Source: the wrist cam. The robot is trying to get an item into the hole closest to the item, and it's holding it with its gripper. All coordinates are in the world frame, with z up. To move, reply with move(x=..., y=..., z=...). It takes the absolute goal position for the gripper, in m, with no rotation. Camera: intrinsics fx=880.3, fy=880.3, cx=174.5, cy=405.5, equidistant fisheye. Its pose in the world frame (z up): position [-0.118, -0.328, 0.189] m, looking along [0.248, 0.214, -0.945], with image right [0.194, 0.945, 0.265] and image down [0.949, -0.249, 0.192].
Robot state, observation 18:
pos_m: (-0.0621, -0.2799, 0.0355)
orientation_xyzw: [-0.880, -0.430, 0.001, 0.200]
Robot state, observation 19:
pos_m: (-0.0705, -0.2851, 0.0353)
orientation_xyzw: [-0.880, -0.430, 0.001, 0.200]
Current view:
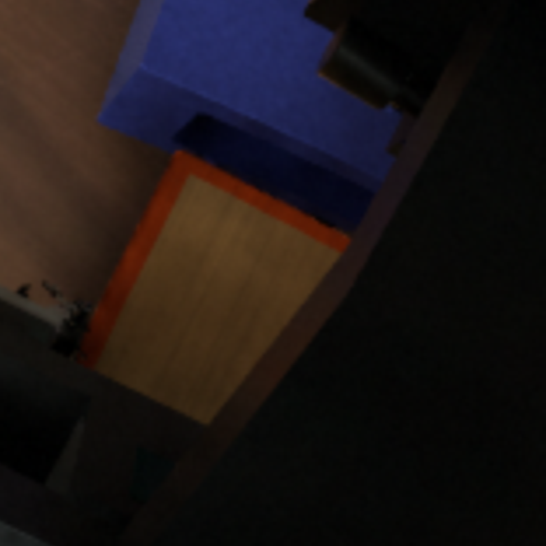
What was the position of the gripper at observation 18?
(-0.0621, -0.2799, 0.0355)

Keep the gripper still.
move(x=-0.0705, y=-0.2851, z=0.0353)
